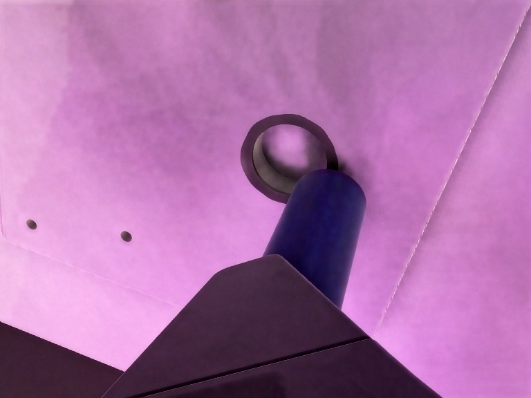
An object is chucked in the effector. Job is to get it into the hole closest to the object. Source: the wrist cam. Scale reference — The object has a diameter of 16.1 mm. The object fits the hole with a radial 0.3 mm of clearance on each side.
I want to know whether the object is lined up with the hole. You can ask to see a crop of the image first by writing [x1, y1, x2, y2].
[170, 30, 490, 350]
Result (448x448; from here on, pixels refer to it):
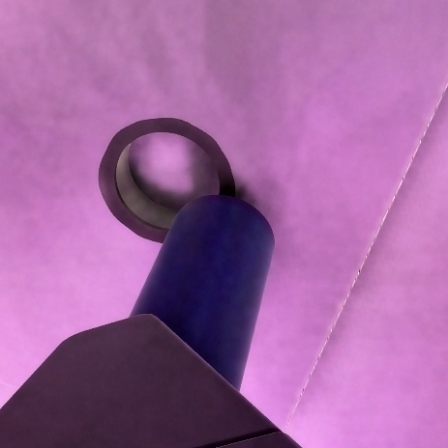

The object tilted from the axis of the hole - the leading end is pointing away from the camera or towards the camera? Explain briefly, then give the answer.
Leading end at (222, 238)
20 mm back along its center line: (193, 321)
If it were straight, that would be at (197, 309)
The difference has a component of 12.8 px away from the camera
At about 6.15 px/mm, that's 12.8 / 6.15 = 2.1 mm
Its tail end leans asin(2.1 / 20) = 6° that way, so its leading end points towards the camera
=> towards

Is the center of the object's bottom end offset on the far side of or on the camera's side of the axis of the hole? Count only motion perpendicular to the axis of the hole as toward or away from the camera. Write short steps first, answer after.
Leading end at (222, 238), hole at (166, 183)
Gap along the axis ≈ 4.2 mm
Pushed straight in, it lands at (227, 225)
Its miss has a component of 12.8 px away from the camera
Scale that way ≈ 5.57 px/mm
Offset = 12.8 / 5.57 = 2.3 mm
=> far side

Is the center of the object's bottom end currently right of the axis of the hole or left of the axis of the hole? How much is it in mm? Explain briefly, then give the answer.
Leading end at (222, 238), hole at (166, 183)
Gap along the axis ≈ 4.2 mm
Pushed straight in, it lands at (227, 225)
Its miss has a component of 73.4 px right
Scale that way ≈ 6.31 px/mm
Offset = 73.4 / 6.31 = 11.6 mm
=> right, 11.6 mm

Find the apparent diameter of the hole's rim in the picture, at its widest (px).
107 px

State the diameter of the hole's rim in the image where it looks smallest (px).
96 px

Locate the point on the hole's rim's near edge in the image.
(186, 137)

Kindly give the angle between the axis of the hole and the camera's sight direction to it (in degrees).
28°

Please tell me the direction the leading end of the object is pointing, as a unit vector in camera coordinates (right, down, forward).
[0.29, -0.55, 0.78]

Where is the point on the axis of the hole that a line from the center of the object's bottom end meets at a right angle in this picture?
(159, 194)

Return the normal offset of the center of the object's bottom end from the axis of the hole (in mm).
11.9 mm
